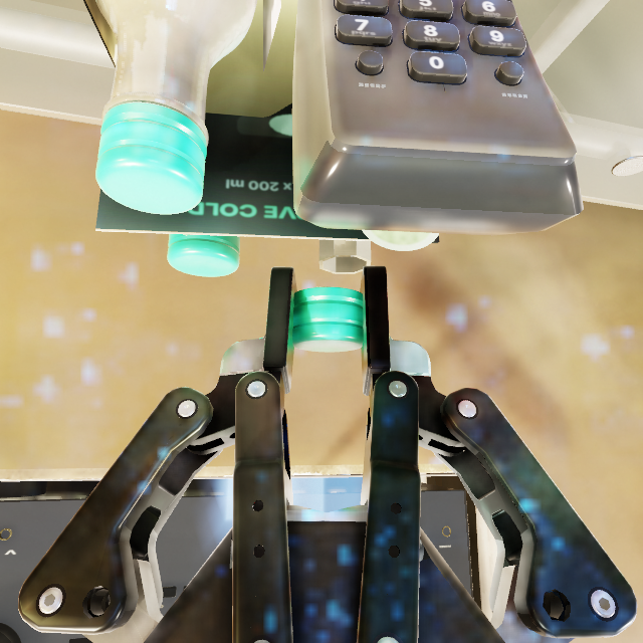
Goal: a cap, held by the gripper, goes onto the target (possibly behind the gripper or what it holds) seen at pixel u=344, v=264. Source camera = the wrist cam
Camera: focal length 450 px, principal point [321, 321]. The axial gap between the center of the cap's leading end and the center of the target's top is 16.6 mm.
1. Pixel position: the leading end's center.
[328, 297]
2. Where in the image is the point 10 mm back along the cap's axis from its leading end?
[327, 326]
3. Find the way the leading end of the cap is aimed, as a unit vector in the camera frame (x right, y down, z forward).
[0.01, -0.97, 0.24]
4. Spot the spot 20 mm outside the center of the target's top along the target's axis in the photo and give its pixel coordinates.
[345, 316]
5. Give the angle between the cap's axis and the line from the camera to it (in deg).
73
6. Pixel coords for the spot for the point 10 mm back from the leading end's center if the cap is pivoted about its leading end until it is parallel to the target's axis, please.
[328, 326]
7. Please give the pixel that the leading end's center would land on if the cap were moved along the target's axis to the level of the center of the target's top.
[328, 252]
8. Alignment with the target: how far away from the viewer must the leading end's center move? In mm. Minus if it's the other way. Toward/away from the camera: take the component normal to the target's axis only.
+12.4
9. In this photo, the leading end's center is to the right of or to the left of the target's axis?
left
